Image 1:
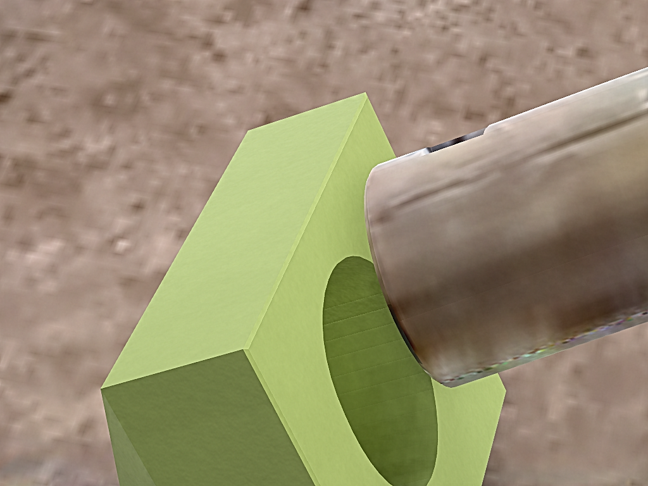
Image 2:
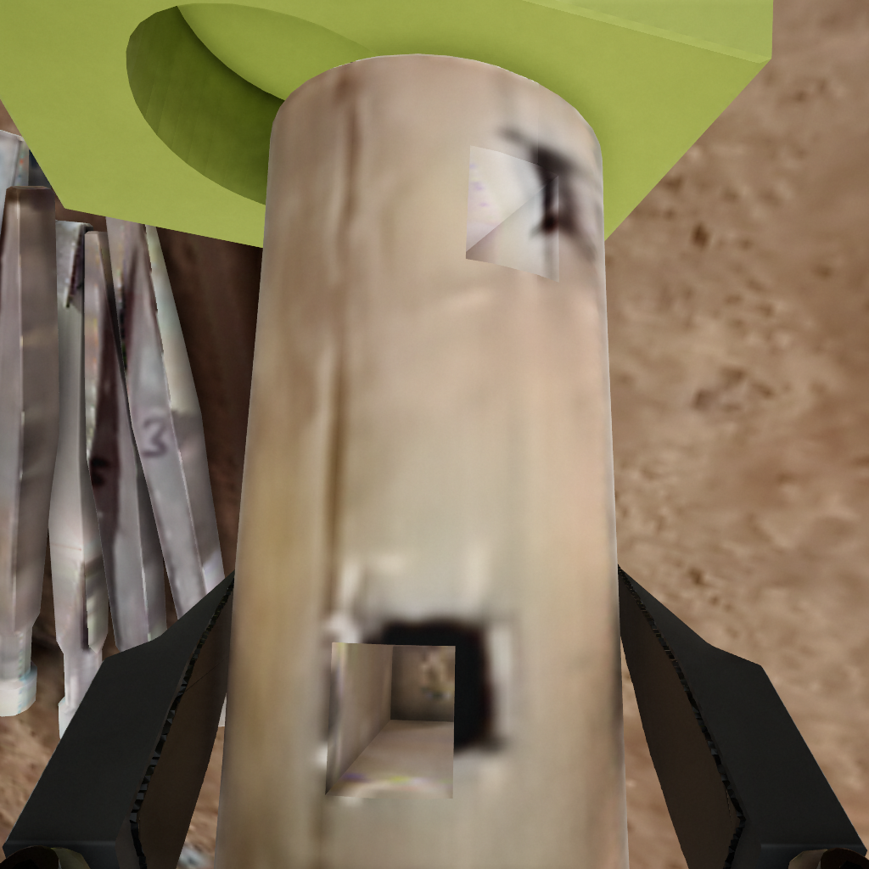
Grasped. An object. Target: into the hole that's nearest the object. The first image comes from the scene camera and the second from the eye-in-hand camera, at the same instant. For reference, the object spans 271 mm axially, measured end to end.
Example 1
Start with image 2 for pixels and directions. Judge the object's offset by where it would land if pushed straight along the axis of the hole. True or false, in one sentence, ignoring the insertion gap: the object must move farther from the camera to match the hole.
True, it must move farther from the camera.

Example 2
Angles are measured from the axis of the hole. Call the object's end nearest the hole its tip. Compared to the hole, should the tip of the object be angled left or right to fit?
Right.

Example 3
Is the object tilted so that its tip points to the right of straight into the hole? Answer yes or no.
no

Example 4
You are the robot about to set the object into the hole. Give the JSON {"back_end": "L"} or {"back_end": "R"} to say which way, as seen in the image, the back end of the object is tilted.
{"back_end": "R"}

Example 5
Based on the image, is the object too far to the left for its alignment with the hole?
No

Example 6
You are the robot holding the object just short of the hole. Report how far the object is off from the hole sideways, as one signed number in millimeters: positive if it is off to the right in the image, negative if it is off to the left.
+28.6 mm

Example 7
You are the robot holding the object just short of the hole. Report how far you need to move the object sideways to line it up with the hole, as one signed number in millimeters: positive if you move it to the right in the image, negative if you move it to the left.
-28.6 mm
